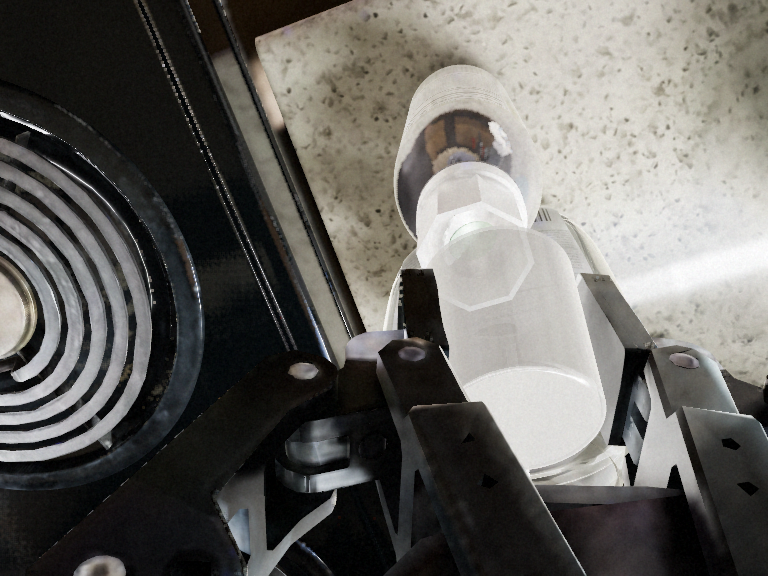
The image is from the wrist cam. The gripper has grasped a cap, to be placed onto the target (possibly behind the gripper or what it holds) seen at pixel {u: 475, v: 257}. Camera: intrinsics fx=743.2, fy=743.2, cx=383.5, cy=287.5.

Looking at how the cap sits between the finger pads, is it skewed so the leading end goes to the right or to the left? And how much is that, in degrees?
0°
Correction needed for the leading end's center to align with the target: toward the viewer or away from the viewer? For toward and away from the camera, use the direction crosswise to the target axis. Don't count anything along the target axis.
Toward
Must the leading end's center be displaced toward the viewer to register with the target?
Yes
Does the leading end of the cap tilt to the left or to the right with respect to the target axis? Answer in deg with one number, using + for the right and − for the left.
-1
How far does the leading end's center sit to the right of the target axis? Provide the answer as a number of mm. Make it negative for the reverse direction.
4.2
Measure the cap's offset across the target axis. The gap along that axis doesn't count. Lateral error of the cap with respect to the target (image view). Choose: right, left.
Right
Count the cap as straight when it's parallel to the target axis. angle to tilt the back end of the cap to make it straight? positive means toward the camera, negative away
+19°
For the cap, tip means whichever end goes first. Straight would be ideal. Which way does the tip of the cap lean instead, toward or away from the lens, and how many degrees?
Toward the lens, 19°
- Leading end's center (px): [496, 286]
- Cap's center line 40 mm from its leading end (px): [520, 420]
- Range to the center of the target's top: 19.2 cm
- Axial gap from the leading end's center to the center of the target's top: 15.6 mm
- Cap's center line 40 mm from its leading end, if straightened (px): [510, 367]
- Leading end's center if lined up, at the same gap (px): [477, 280]
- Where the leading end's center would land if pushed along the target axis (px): [492, 262]
